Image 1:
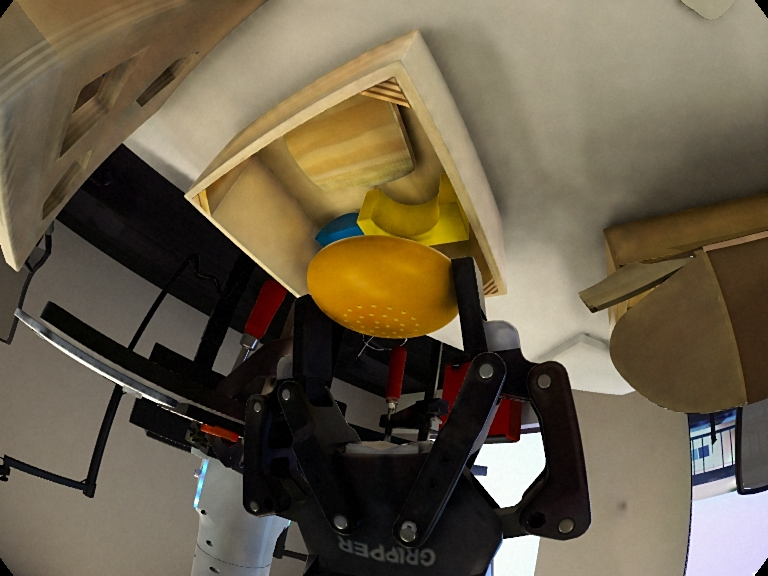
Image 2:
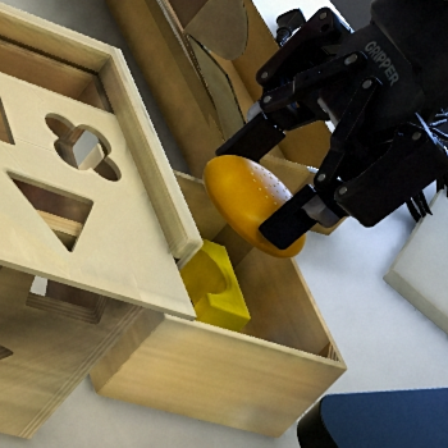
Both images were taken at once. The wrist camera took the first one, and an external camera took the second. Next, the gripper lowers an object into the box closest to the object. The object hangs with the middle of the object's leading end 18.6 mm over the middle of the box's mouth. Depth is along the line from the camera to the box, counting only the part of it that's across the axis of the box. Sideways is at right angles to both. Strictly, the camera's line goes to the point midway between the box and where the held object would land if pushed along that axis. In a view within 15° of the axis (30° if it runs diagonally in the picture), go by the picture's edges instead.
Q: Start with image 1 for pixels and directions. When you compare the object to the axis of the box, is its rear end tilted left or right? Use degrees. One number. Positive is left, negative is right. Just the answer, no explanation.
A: -3
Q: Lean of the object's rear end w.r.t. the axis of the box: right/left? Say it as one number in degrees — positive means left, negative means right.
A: -3
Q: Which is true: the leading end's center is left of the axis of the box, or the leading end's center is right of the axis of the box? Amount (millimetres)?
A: 24.6 mm right
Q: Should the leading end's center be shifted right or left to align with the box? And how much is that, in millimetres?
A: 24.6 mm left
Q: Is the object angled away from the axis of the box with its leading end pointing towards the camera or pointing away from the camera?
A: Towards
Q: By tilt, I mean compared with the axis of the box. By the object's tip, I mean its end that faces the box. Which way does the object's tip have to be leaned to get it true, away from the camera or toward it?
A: Away
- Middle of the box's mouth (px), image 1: [344, 242]
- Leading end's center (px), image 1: [387, 281]
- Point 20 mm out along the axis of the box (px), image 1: [333, 274]
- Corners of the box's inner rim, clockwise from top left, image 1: [191, 198], [394, 75], [499, 291], [324, 316]
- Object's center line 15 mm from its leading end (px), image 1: [382, 311]
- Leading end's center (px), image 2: [248, 212]
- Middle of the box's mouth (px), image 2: [221, 254]
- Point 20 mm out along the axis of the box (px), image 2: [243, 230]
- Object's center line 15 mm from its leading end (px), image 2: [266, 195]
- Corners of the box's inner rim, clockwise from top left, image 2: [104, 149], [265, 205], [340, 362], [169, 313]
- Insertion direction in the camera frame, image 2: [-0.56, 0.69, 0.45]
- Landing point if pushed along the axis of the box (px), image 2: [228, 234]
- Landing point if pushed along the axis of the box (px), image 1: [393, 251]
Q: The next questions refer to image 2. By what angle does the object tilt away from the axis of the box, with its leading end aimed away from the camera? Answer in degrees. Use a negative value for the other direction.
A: -3
